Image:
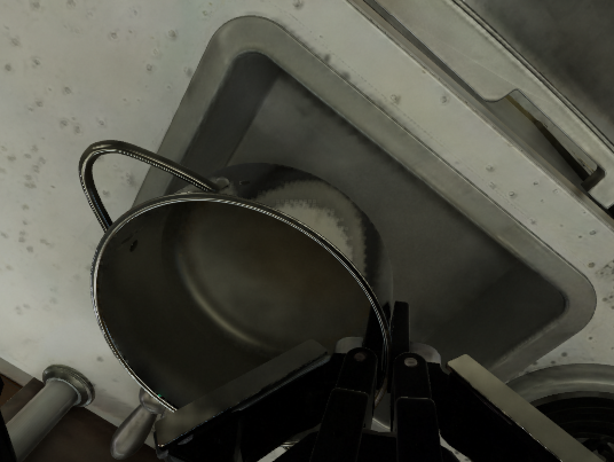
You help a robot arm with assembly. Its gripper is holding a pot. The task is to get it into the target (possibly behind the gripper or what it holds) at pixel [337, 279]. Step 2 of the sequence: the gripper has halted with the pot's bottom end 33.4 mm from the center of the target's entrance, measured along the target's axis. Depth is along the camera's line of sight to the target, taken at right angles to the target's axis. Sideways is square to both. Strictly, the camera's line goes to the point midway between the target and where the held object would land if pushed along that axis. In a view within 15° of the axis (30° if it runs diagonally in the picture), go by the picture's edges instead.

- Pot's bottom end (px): x=282, y=268
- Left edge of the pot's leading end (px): x=191, y=224
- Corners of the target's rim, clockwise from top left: x=243, y=37, x=577, y=305, x=397, y=434, x=132, y=256
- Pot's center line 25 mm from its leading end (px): x=266, y=293
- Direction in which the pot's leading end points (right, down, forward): [0.21, -0.51, 0.84]
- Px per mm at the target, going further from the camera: 1.4
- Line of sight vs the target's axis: 33.0 degrees
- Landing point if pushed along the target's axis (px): x=299, y=240
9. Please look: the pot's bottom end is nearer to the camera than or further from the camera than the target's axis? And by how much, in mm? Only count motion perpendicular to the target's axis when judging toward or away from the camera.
13.1 mm nearer
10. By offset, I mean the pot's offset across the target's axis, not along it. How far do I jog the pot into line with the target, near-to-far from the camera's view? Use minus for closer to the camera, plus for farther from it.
+13.1 mm
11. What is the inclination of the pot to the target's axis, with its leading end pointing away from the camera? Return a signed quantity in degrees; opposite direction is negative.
-0.9
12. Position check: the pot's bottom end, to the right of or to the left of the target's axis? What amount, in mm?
30.8 mm left
